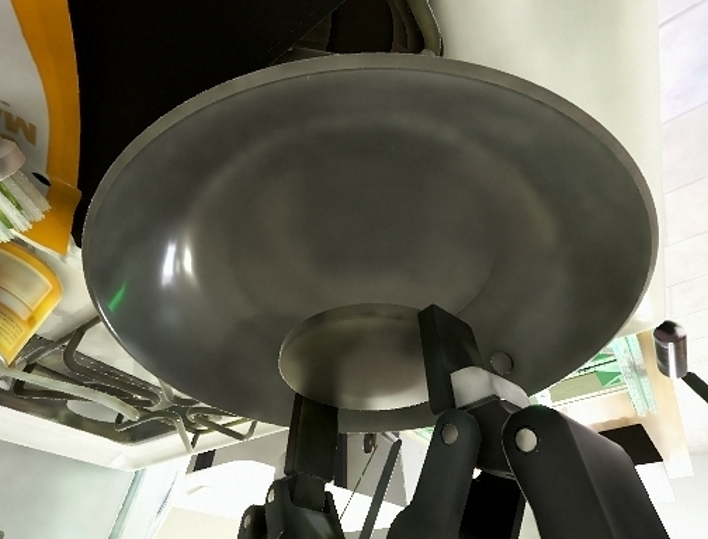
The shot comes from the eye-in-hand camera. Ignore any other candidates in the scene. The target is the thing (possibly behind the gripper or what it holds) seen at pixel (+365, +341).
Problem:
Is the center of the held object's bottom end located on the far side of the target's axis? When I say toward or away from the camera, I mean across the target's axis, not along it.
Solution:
yes
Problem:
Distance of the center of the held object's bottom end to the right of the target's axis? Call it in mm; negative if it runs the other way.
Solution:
2.1
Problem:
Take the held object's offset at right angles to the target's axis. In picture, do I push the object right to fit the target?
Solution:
No
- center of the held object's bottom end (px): (371, 359)
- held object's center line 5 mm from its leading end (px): (371, 369)
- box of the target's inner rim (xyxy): [94, 70, 646, 431]
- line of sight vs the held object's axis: 60°
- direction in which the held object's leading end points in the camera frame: [0.01, -0.70, 0.71]
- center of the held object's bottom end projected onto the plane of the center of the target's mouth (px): (370, 353)
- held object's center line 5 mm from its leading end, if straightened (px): (371, 369)
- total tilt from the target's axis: 0°
